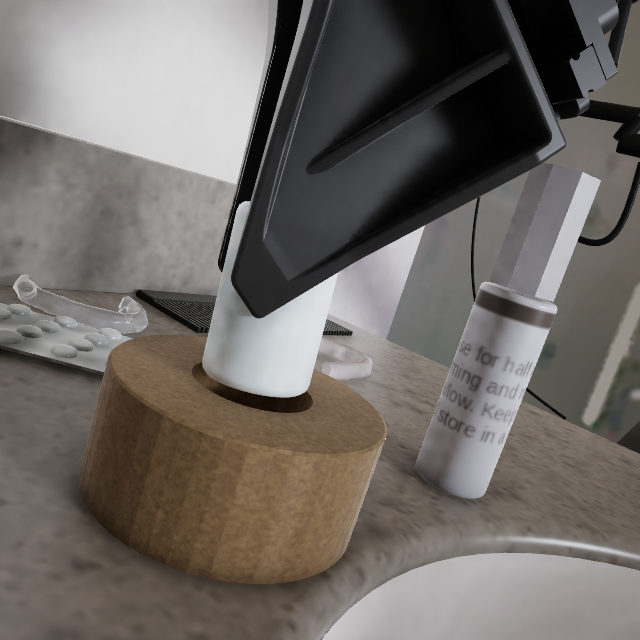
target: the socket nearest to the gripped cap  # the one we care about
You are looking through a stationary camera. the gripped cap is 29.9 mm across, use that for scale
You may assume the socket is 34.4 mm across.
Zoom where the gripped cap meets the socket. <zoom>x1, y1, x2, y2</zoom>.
<zoom>130, 270, 370, 510</zoom>
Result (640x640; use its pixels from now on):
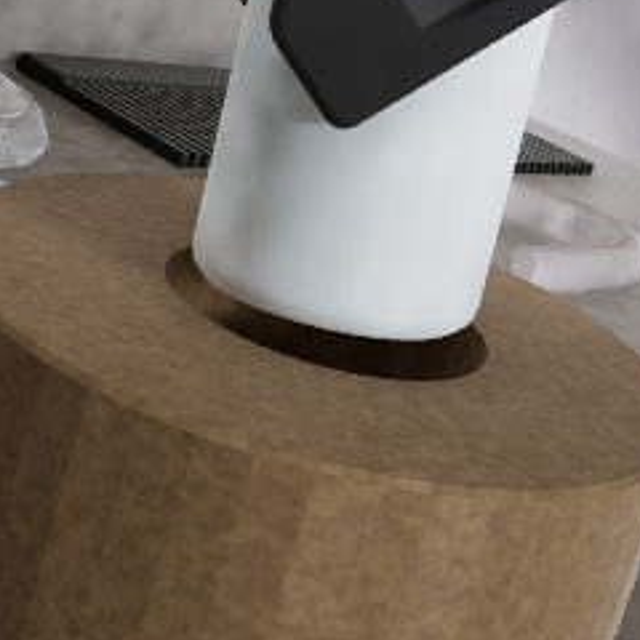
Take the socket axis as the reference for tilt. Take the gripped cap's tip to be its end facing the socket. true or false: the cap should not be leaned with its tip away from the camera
false
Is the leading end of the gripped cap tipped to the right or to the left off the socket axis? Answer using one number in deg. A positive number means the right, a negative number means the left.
3.0
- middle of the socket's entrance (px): (329, 306)
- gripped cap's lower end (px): (331, 294)
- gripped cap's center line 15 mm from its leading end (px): (365, 155)
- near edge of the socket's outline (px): (311, 363)
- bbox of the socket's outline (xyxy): [165, 241, 488, 380]
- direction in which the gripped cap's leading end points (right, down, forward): [-0.25, 0.96, 0.14]
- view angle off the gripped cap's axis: 75.1 degrees
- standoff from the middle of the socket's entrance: 2 mm
